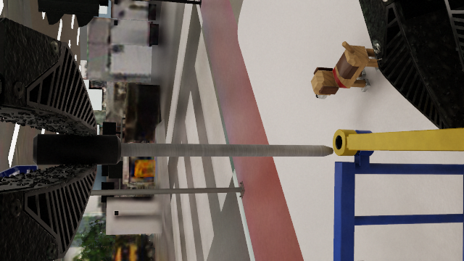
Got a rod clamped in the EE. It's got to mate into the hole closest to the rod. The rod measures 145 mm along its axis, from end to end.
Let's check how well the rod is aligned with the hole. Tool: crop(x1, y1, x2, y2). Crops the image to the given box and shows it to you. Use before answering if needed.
crop(270, 110, 370, 210)
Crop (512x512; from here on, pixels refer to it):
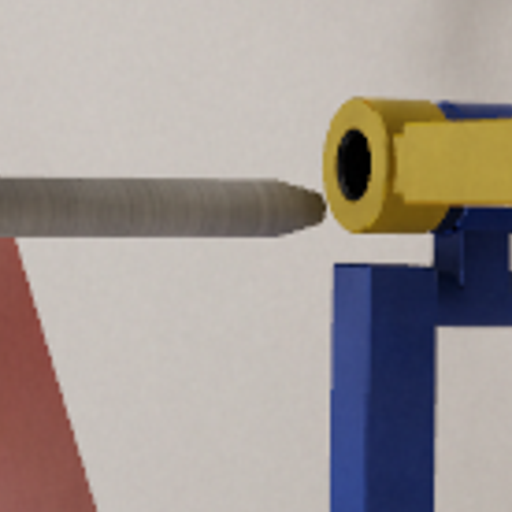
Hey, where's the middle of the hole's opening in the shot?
[353, 165]
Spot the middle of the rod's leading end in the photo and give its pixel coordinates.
[316, 208]
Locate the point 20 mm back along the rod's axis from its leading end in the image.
[146, 207]
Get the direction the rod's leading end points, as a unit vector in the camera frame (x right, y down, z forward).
[0.93, 0.02, 0.37]
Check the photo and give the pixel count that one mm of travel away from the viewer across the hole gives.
4.7
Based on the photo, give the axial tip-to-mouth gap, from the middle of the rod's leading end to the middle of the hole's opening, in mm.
3 mm
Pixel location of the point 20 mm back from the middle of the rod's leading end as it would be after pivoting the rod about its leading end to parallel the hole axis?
[136, 205]
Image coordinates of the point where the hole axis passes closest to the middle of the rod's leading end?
[329, 164]
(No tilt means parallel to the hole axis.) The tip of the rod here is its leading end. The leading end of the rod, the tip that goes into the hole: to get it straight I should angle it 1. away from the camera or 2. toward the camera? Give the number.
2
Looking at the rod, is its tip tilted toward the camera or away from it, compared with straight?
away
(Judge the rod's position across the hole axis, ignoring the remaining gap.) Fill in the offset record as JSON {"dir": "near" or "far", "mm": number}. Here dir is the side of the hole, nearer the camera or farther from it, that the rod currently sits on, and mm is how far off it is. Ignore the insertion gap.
{"dir": "far", "mm": 3}
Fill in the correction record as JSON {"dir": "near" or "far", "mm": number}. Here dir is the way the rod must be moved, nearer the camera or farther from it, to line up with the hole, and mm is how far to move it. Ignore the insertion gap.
{"dir": "near", "mm": 3}
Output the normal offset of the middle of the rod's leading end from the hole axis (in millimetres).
5 mm
